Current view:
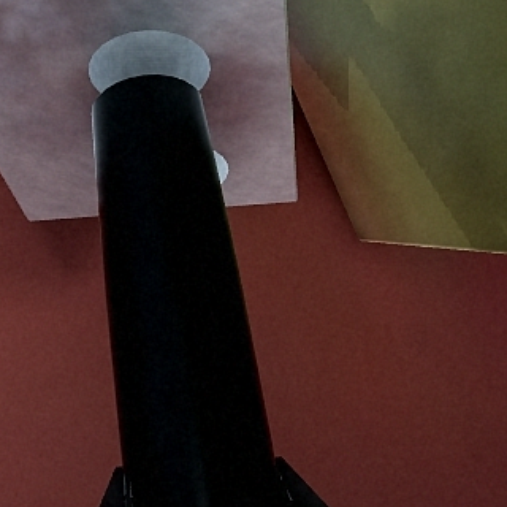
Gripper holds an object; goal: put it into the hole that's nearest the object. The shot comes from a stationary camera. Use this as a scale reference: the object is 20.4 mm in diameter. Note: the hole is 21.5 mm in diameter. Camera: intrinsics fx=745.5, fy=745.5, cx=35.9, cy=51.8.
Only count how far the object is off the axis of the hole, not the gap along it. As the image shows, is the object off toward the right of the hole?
No
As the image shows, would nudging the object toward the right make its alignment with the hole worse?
No
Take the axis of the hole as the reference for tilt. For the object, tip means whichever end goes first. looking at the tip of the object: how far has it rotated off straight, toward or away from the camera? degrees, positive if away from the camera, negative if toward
-5°
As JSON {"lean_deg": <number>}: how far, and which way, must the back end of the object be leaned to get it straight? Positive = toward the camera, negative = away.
{"lean_deg": 5}
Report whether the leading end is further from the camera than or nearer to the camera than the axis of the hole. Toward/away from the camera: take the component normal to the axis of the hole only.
further
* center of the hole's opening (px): [148, 71]
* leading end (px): [145, 103]
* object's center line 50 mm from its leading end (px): [191, 408]
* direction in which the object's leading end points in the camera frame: [-0.04, -0.80, 0.60]
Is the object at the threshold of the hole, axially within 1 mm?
no
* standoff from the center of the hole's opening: 5.0 mm
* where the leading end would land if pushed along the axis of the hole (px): [145, 81]
